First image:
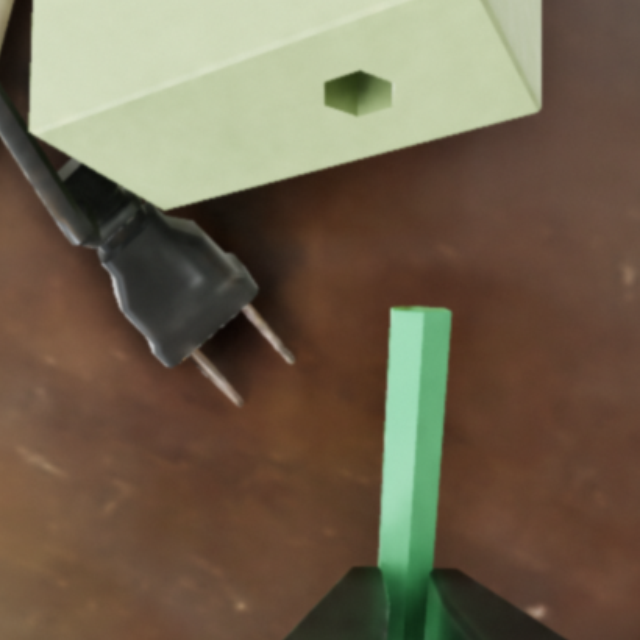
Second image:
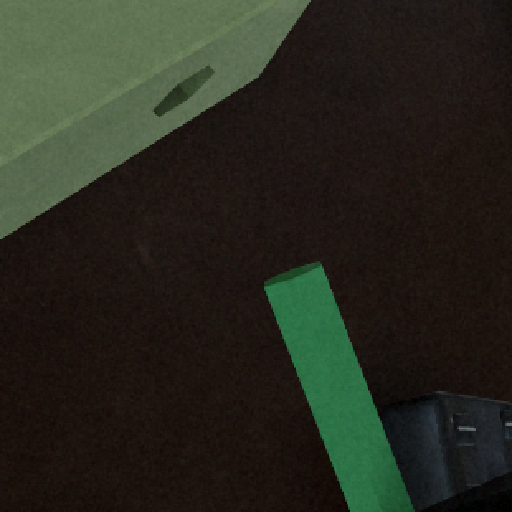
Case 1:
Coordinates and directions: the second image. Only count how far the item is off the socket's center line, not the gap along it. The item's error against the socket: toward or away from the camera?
Away

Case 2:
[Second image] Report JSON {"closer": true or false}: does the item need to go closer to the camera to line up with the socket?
{"closer": true}

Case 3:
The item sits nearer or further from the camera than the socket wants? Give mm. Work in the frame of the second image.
Further, 11.5 mm.

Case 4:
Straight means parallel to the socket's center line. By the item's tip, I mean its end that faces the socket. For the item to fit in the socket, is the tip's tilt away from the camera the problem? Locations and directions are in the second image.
No

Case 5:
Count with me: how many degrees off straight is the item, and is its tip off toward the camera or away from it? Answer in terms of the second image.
11 degrees, toward the camera.

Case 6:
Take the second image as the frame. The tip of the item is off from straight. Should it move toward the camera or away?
away

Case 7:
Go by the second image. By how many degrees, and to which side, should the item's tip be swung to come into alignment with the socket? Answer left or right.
19 degrees, left

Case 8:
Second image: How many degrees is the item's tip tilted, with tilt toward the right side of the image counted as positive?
19°

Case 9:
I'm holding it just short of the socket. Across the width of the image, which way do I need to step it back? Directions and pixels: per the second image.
To the right.

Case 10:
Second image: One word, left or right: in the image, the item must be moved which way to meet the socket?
right
